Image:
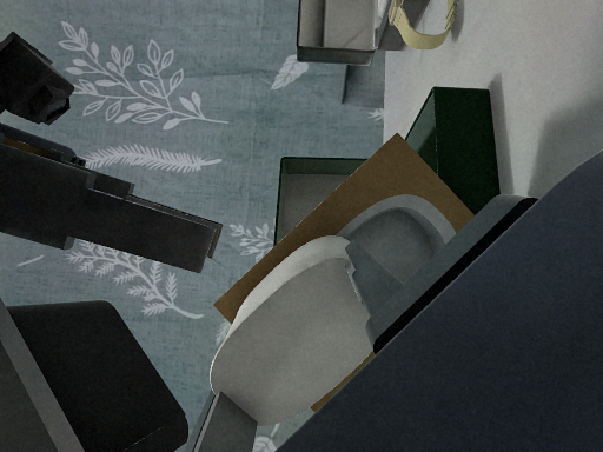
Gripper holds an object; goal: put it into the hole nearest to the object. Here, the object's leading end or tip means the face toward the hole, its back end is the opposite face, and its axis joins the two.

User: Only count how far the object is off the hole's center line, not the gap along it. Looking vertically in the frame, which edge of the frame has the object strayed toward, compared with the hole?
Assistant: The bottom edge
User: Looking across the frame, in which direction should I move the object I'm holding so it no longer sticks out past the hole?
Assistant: To the right.
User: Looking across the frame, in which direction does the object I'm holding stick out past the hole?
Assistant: To the left.
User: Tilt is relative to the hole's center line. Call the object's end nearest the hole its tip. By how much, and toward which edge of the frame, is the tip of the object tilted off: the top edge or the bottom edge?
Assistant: 5.9° toward the top edge
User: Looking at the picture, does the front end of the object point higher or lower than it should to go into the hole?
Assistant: higher
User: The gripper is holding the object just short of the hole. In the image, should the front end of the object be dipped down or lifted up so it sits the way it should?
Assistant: down
